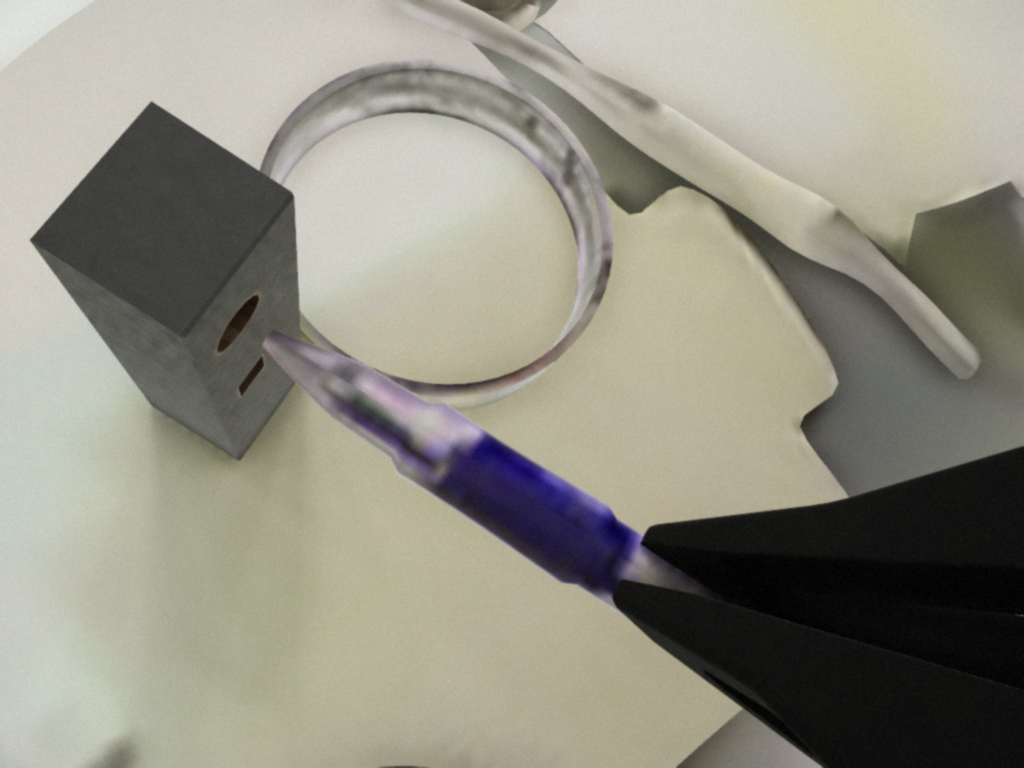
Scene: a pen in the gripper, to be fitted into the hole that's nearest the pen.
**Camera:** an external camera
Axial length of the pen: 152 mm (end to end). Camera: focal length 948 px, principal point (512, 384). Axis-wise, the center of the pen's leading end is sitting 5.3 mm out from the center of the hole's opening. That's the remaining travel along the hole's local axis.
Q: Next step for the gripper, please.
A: Move the pen 0.6 mm toward the bottom of the picture and 3.1 mm away from the viewer. Then push it straight in.
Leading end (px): (267, 338)
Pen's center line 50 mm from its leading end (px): (558, 524)
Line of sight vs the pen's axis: 79°
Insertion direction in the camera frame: [-0.84, -0.54, -0.04]
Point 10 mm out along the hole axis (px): (296, 360)
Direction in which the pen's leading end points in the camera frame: [-0.84, -0.54, -0.04]
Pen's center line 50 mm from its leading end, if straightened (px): (559, 524)
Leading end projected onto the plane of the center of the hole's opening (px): (236, 317)
